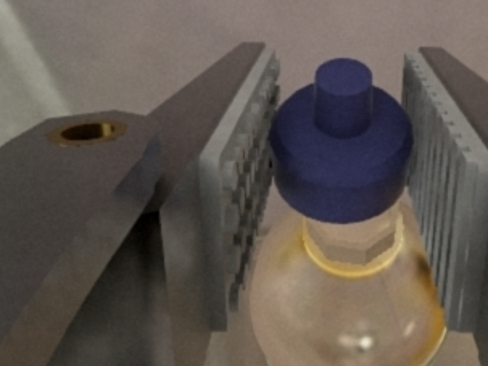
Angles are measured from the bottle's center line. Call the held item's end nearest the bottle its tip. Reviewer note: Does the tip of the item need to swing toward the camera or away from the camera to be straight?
The tip needs to swing 4.2° away from the camera.
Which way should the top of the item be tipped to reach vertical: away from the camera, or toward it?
toward
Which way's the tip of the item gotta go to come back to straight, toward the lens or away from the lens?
Away
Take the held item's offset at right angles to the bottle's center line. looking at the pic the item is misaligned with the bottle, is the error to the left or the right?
to the left
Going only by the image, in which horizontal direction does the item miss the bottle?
Leftward
